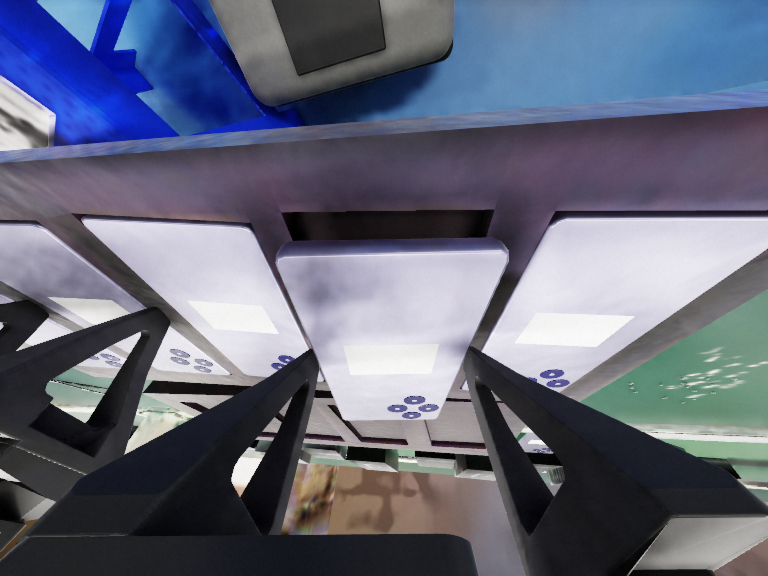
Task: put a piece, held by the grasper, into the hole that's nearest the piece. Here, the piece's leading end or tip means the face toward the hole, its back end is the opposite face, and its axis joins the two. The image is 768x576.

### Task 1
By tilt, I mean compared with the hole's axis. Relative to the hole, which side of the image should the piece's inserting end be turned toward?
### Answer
Right
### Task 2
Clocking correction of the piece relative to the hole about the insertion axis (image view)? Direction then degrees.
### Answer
CCW 2 deg
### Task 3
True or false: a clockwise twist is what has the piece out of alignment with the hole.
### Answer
True
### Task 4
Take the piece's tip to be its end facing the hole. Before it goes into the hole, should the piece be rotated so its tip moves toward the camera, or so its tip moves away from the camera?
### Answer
It should be rotated so its tip moves toward the camera.
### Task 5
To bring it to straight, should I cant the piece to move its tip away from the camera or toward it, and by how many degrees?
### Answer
Tip toward the camera, 3°
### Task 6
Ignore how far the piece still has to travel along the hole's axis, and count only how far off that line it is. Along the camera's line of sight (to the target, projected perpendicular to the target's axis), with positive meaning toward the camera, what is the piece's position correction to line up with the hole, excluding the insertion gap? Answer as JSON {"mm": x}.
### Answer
{"mm": 3}
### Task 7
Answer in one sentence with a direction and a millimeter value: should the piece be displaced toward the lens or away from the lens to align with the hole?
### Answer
It should be displaced 3 mm toward the lens.
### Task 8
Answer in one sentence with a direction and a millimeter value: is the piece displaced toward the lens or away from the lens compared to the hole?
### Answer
It is displaced 3 mm away from the lens.
